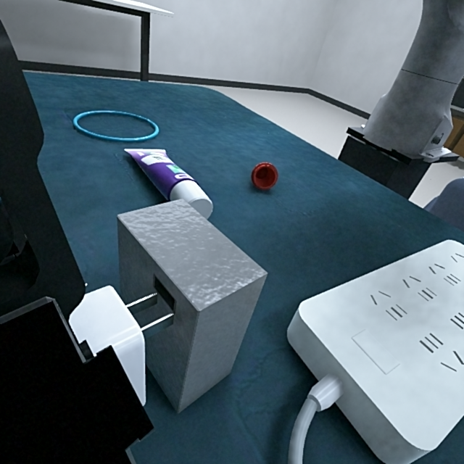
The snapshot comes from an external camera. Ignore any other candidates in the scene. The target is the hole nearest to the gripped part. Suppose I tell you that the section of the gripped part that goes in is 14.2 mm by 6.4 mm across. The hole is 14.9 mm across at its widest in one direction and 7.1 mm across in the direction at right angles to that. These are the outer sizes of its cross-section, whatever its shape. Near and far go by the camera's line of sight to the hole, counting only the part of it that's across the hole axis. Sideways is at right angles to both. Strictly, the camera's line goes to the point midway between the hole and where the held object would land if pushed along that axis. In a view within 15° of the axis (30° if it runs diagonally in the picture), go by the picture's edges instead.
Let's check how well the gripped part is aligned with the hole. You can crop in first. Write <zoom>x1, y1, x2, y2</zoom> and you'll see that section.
<zoom>70, 250, 230, 410</zoom>
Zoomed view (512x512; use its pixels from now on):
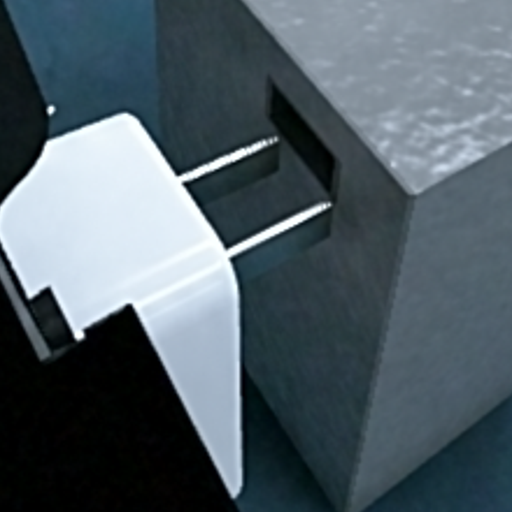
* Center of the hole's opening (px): (300, 137)
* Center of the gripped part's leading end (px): (303, 183)
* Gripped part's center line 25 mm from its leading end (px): (103, 279)
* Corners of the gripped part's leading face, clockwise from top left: (275, 131), (334, 203), (332, 237), (275, 165)
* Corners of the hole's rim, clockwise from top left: (272, 81), (335, 158), (330, 195), (269, 118)
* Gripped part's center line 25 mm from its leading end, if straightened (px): (105, 282)
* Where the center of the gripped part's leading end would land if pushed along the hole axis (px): (314, 178)
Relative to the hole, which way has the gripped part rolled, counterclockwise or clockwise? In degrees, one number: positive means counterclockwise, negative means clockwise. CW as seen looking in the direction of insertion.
4
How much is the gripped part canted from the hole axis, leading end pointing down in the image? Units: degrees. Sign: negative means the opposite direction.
1
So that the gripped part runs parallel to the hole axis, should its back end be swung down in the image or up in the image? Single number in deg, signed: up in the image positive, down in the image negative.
-1
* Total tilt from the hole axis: 1°
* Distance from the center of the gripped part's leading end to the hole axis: 5.6 mm
